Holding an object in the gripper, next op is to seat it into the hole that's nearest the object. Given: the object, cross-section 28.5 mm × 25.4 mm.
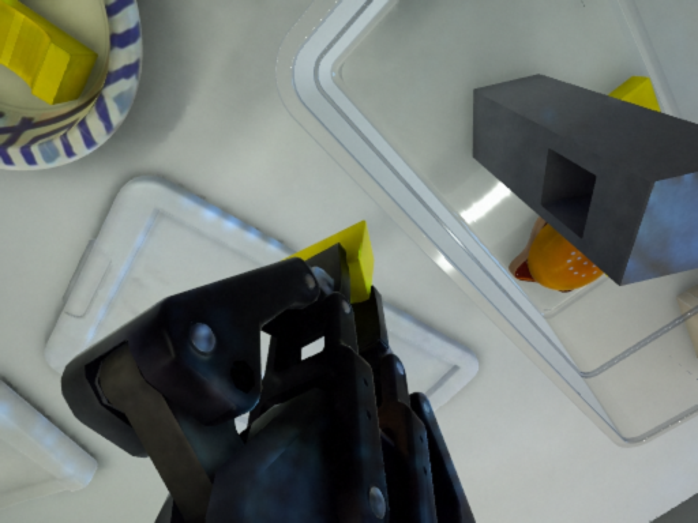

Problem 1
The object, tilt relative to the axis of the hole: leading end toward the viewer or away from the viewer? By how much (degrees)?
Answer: 13 deg toward

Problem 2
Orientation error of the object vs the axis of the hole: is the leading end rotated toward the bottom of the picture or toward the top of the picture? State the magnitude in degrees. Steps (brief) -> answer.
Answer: Leading end at [367, 260]
50 mm back along its center line: [265, 268]
If it were straight, that would be at [259, 285]
The difference has a component of 15.2 px toward the top of the picture
At about 2.15 px/mm, that's 15.2 / 2.15 = 7.1 mm
Its back end leans asin(7.1 / 50) = 8° that way, so its leading end points toward the bottom of the picture
=> 8 deg down

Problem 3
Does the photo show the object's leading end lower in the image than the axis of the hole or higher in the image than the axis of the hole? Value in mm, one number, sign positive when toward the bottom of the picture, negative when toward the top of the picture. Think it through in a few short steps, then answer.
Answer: Leading end at [367, 260], hole at [564, 192]
Gap along the axis ≈ 91.3 mm
Pushed straight in, it lands at [566, 214]
Its miss has a component of 21.7 px toward the bottom of the picture
Scale that way ≈ 2.24 px/mm
Offset = 21.7 / 2.24 = 9.7 mm
=> +9.7

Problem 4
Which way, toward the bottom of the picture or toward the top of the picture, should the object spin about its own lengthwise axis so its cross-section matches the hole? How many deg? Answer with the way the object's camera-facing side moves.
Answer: 3 deg up

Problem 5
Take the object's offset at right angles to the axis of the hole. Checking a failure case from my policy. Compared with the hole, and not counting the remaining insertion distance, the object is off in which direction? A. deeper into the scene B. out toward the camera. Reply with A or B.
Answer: A

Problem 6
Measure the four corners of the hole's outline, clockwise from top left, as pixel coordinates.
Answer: [548, 147], [596, 176], [582, 239], [540, 204]

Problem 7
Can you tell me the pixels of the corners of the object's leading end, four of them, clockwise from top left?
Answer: [365, 218], [374, 260], [370, 302], [359, 259]

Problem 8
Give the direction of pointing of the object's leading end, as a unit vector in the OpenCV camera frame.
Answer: [0.97, -0.08, -0.23]

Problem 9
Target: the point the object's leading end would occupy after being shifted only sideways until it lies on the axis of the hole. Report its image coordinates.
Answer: [363, 239]
